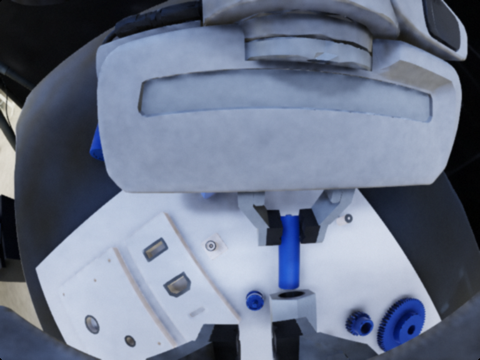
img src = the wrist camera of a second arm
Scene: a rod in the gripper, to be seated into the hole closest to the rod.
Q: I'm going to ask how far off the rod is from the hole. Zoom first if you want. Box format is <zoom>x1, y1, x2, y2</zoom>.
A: <zoom>220, 200, 350, 330</zoom>
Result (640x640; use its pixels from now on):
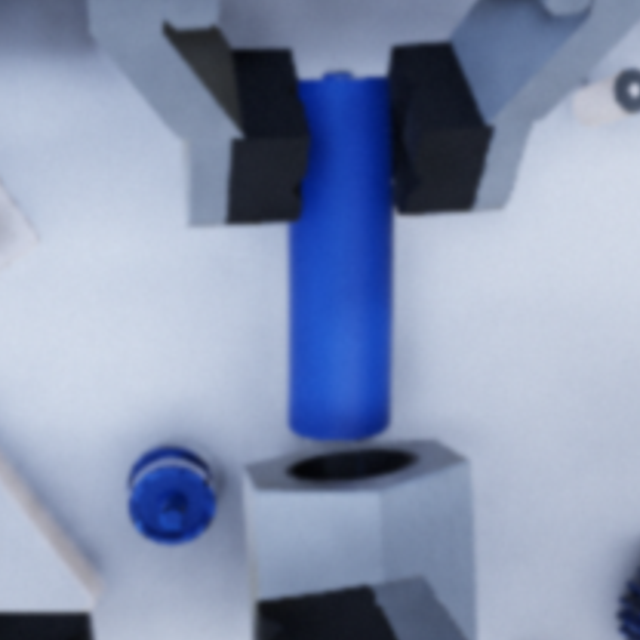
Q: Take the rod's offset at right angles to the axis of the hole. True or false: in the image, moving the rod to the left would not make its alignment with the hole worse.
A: False
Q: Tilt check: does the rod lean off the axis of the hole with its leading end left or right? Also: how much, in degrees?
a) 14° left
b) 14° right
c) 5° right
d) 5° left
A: d
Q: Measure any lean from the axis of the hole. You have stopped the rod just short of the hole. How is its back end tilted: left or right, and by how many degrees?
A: Right, 5°
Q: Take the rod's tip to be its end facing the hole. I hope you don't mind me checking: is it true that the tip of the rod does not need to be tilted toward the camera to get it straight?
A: No
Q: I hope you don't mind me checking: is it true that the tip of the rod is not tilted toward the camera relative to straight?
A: Yes
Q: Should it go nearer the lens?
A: Yes
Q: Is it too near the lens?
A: No
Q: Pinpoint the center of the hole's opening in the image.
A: (352, 464)
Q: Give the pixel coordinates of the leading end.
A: (338, 427)
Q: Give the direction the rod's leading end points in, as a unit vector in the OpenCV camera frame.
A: [0.01, 0.98, -0.18]
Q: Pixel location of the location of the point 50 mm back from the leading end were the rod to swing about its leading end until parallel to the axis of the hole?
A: (308, 82)
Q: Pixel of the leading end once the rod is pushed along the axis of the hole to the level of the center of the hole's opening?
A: (340, 454)
